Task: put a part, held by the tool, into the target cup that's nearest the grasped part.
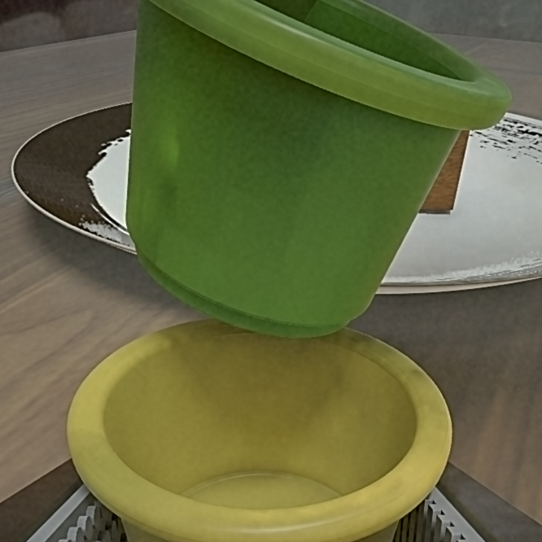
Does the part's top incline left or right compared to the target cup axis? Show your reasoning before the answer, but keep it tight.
Bottom at [249, 271]
30 mm back along its center line: [313, 46]
If it were straight, that would be at [246, 30]
The difference has a component of 66.4 px right
At about 8.0 px/mm, that's 66.4 / 8.0 = 8.3 mm
Its top leans asin(8.3 / 30) = 16° that way, so its bottom points left
Final answer: right
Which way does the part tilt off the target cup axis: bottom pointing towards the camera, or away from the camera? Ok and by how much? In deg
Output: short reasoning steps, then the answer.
If it were straight, the part would be seen about 68° from end-on
It's seen about 66° from end-on
Its top leans 68 - 66 = 2° towards the camera, so its bottom points away from the camera
Final answer: away, 2°
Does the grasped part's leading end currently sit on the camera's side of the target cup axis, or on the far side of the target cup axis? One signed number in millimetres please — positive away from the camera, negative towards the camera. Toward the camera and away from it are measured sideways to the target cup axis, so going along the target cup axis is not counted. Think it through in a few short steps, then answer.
Bottom at [249, 271], target cup at [262, 397]
Gap along the axis ≈ 8.8 mm
Pushed straight in, it lands at [249, 323]
Its miss has a component of 73.6 px away from the camera
Scale that way ≈ 3.25 px/mm
Offset = 73.6 / 3.25 = 22.6 mm
Final answer: 22.6
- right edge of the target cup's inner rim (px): [418, 398]
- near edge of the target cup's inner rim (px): [264, 506]
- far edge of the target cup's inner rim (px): [260, 322]
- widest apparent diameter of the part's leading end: 232 px
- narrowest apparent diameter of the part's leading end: 101 px
